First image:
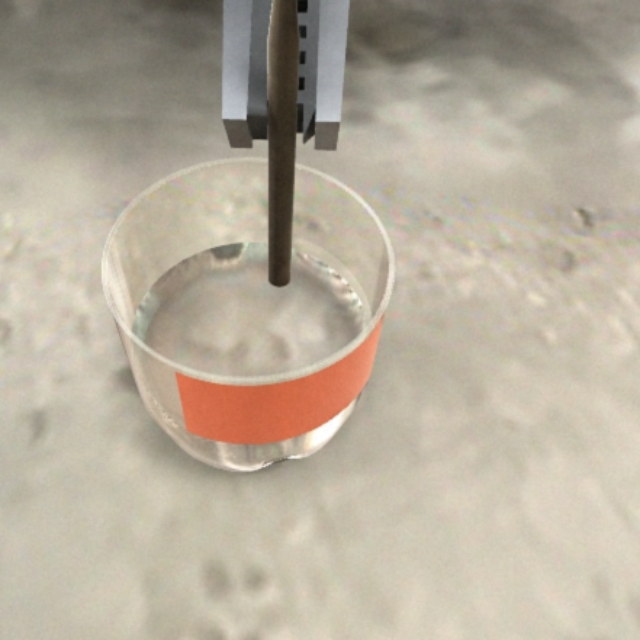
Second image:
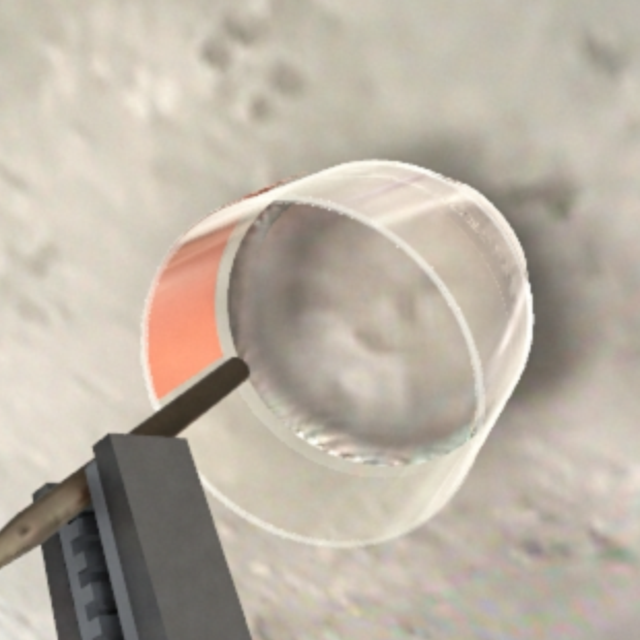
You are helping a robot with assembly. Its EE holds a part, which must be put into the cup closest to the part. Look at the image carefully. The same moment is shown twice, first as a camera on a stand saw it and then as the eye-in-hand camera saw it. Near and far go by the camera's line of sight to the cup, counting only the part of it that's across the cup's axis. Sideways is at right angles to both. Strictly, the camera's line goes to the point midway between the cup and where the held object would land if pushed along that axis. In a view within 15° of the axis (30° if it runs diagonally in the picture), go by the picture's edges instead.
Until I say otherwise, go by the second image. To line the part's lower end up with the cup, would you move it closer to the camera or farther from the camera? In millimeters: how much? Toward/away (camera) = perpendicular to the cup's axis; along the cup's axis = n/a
closer, 6.2 mm

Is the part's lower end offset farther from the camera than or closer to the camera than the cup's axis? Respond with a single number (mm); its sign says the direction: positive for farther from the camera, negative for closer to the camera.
+6.2

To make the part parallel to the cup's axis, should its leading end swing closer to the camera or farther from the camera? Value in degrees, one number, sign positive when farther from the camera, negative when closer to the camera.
0
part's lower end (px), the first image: (279, 279)
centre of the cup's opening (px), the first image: (249, 254)
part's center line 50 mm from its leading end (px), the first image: (283, 47)
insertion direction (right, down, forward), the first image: [-0.03, 0.60, 0.80]
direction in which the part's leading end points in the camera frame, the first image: [-0.02, 0.60, 0.80]
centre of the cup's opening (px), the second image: (296, 382)
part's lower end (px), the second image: (238, 369)
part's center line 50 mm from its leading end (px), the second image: (33, 525)
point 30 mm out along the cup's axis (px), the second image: (198, 466)
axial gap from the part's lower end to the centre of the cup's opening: 1.5 mm
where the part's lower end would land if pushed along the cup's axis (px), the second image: (242, 365)
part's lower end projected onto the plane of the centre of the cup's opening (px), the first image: (279, 284)

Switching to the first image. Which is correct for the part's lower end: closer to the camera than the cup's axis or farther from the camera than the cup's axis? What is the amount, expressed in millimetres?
closer, 7.6 mm

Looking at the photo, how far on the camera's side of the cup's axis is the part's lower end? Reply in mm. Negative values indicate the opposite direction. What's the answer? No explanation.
+7.6

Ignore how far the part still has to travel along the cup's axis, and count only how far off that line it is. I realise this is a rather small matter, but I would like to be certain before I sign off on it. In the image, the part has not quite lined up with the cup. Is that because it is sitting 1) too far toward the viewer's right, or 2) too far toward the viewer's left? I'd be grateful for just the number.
1

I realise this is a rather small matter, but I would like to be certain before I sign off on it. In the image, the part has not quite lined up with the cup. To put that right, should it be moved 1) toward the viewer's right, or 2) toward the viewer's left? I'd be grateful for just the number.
2
